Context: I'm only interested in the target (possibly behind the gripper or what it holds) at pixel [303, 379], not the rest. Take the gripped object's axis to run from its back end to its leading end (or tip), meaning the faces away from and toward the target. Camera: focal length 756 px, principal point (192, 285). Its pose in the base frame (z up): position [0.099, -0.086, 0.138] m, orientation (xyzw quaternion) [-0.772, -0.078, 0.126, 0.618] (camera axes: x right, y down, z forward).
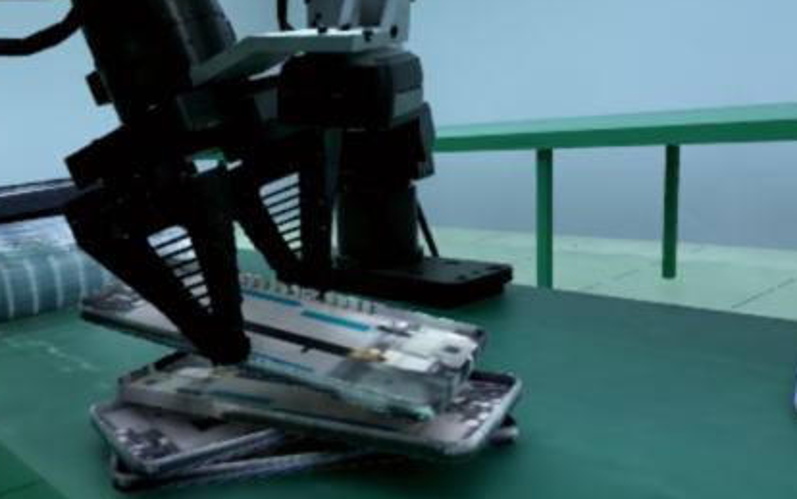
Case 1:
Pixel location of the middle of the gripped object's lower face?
(271, 332)

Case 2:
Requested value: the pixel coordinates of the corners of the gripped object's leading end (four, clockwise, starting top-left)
(71, 319), (169, 269), (490, 346), (431, 430)

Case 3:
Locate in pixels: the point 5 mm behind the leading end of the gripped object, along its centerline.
(271, 321)

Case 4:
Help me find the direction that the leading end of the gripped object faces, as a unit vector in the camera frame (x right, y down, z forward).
[0.01, 0.93, 0.37]

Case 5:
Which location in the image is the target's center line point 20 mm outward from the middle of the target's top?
(300, 335)

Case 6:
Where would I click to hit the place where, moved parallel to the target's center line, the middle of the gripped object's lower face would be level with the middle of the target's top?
(275, 380)

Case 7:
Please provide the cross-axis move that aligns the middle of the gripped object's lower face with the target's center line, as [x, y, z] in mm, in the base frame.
[12.3, 0.8, 0.0]

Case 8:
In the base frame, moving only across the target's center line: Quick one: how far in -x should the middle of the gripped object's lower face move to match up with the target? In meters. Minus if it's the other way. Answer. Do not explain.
-0.012

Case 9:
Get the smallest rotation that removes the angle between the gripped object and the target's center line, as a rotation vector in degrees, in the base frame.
[-8, -8, 0]

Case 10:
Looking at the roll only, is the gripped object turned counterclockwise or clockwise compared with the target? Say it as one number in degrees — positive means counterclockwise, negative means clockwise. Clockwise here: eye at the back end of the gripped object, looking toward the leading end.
2

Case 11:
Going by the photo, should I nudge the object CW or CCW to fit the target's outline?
Nudge it 2° CW.

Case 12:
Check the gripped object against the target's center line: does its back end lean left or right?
Right

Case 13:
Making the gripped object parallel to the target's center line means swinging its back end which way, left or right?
Left

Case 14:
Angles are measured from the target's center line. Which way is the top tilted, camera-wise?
Toward the camera.

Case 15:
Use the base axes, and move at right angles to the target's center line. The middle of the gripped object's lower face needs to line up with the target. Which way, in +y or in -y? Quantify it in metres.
Can't tell exactly from this view: probably between 0.002 m -y and 0.008 m +y. A closer look or another angle would help.

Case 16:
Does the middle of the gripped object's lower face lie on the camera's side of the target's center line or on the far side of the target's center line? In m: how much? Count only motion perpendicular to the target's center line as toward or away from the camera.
Can't tell exactly from this view: somewhere between 0.004 m to the camera's side and 0.007 m to the far side. I'd look again from closer, or from another side.

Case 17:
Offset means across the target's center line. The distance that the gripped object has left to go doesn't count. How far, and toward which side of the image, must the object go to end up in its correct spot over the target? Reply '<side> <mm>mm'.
right 12mm

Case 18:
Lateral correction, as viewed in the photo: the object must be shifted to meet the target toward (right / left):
Right

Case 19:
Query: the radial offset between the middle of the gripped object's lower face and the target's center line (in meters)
0.012 m
